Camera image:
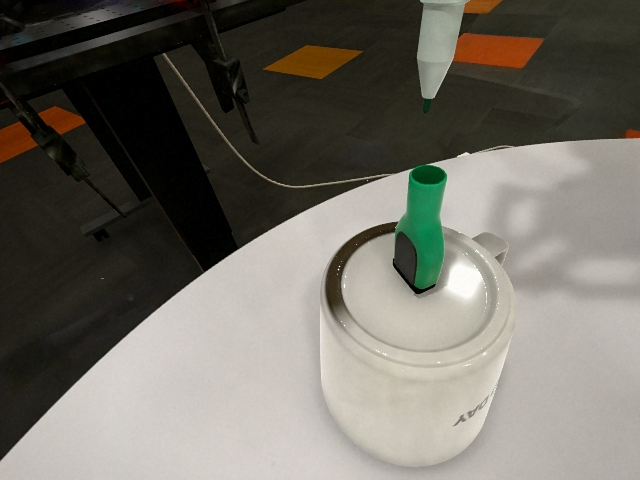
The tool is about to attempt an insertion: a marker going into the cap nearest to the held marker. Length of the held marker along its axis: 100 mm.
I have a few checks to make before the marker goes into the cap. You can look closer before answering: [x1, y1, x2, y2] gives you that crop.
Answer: [270, 0, 550, 280]
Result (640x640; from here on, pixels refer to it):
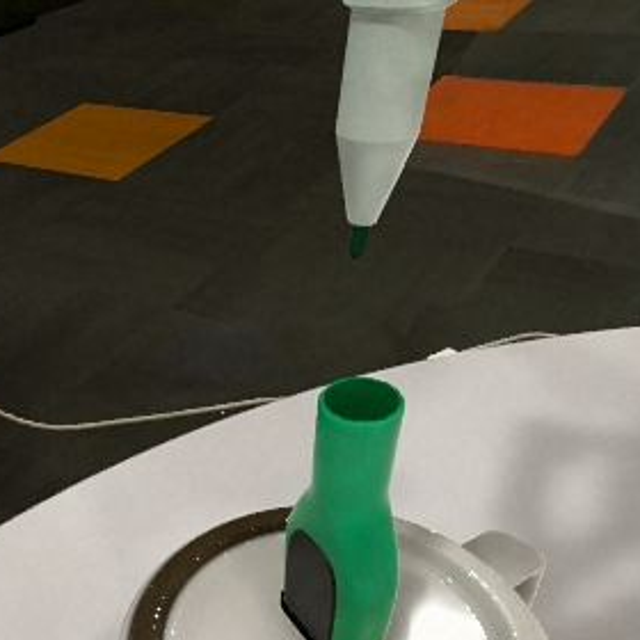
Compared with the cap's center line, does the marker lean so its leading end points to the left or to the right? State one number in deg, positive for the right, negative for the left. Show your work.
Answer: Leading end at (354, 266)
20 mm back along its center line: (388, 63)
If it were straight, that would be at (376, 67)
The difference has a component of 11.7 px to the right
At about 10.85 px/mm, that's 11.7 / 10.85 = 1.1 mm
Its back end leans asin(1.1 / 20) = 3° that way, so its leading end points to the left
Answer: -3
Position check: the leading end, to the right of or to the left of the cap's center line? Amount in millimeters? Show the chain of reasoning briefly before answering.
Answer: Leading end at (354, 266), cap at (361, 399)
Gap along the axis ≈ 16.8 mm
Pushed straight in, it lands at (340, 388)
Its miss has a component of 22.4 px to the left
Scale that way ≈ 8.01 px/mm
Offset = 22.4 / 8.01 = 2.8 mm
Answer: Left, 2.8 mm
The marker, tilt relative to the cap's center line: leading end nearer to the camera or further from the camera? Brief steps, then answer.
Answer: If it were straight, the marker would be seen about 64° from end-on
It's seen about 68° from end-on
Its back end leans 68 - 64 = 4° further from the camera, so its leading end points nearer to the camera
Answer: Nearer
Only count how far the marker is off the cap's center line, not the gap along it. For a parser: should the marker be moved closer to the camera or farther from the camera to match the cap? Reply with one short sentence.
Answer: It should be moved closer to the camera.
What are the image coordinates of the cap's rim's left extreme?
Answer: (323, 397)
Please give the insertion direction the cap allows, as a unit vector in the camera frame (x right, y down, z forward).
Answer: [0.12, 0.69, 0.71]
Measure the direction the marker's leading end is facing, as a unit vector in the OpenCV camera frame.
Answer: [0.05, 0.74, 0.68]
